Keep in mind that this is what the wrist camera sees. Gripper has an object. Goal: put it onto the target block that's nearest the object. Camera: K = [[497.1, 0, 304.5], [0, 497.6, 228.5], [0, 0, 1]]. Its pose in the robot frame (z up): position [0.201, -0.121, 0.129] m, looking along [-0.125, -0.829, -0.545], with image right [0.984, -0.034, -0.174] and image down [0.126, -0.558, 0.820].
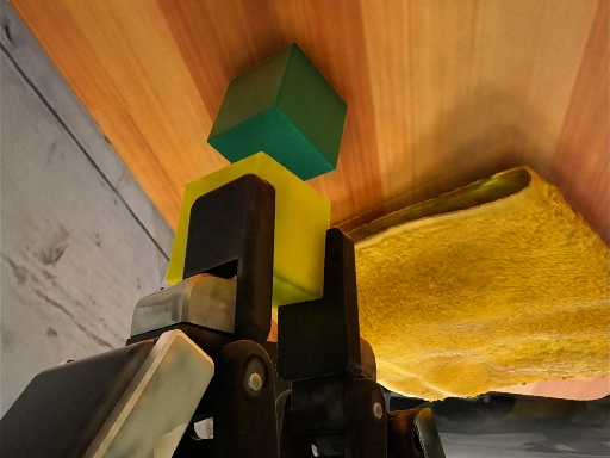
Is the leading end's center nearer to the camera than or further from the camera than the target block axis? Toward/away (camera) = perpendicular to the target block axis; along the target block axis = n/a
Nearer
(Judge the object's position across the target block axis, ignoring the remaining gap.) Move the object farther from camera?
Yes
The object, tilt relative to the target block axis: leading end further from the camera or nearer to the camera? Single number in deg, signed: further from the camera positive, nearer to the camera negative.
-5
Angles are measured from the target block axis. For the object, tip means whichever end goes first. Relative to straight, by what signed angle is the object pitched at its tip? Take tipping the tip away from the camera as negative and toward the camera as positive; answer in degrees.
+5°
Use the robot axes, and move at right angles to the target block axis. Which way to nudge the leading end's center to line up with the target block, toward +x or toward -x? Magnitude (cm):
-x, 0.08 cm
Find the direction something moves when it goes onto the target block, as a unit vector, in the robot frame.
[0.00, 0.00, -1.00]
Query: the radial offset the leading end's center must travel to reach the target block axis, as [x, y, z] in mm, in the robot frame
[-0.8, -4.5, 0.0]
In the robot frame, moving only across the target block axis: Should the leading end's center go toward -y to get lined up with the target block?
Yes
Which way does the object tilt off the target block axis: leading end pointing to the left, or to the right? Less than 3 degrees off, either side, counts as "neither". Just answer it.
Left
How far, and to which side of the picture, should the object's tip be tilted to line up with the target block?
8° to the right
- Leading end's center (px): (259, 192)
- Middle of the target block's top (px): (271, 156)
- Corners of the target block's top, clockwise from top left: (204, 142), (275, 106), (337, 170), (267, 196)
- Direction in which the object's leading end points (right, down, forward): [0.07, -0.89, 0.45]
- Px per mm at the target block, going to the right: 3.3
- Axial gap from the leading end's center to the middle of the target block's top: 1.75 cm
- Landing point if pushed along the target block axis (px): (272, 146)
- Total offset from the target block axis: 0.45 cm
